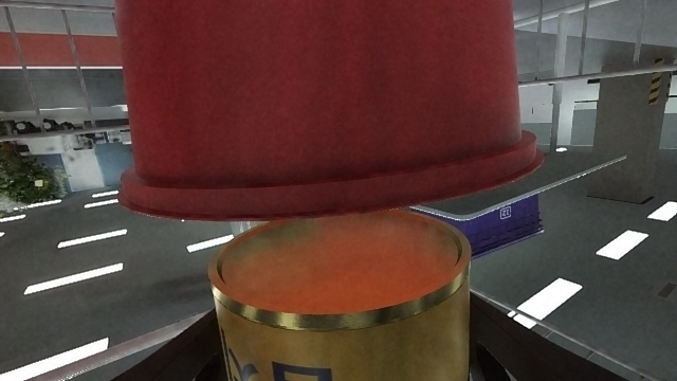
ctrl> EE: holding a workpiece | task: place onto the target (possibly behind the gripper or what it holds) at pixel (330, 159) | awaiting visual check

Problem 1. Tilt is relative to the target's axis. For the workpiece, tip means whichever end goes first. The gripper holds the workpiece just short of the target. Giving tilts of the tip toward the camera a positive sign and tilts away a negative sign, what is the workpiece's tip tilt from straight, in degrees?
-1.6°
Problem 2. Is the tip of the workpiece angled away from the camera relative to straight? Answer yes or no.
yes
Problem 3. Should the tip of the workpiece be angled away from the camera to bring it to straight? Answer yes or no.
no
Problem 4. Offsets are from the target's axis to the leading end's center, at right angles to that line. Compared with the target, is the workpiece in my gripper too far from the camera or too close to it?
It's too close to the camera.
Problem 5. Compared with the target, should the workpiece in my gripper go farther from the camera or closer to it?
It should go farther from the camera.
